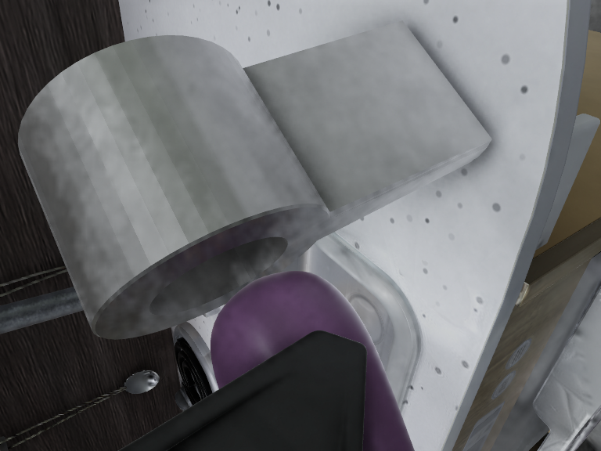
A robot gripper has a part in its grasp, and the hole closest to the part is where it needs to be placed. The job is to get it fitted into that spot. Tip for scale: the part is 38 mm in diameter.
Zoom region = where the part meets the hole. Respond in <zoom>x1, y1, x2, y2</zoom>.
<zoom>0, 50, 360, 410</zoom>
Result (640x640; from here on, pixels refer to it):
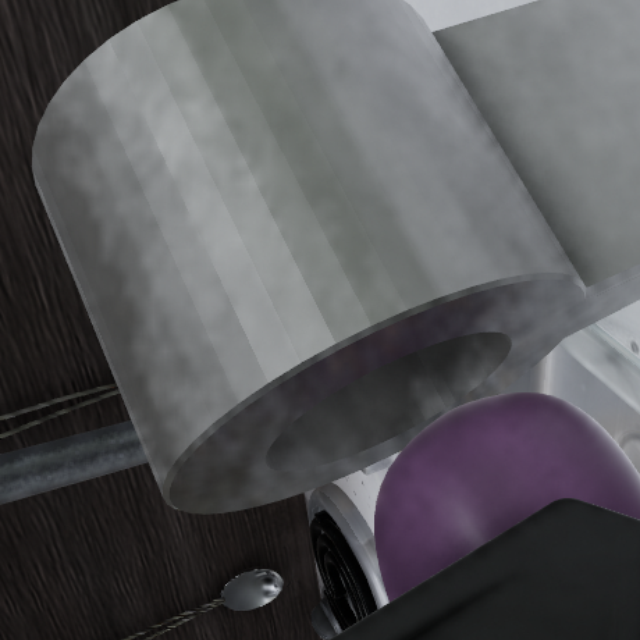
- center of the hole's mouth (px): (394, 404)
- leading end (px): (455, 407)
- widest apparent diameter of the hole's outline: 274 px
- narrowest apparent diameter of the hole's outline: 68 px
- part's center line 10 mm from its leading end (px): (485, 470)
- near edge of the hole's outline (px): (372, 371)
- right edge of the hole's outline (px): (511, 342)
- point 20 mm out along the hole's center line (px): (456, 525)
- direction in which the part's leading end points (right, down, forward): [-0.45, -0.85, 0.29]
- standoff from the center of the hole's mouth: 5 mm
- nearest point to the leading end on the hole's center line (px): (410, 436)
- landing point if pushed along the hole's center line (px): (438, 375)
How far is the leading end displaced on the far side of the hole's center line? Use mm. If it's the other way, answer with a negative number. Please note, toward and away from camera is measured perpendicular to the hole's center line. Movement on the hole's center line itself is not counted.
-3
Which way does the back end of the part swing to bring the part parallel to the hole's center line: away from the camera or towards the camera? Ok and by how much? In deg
1° away
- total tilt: 3°
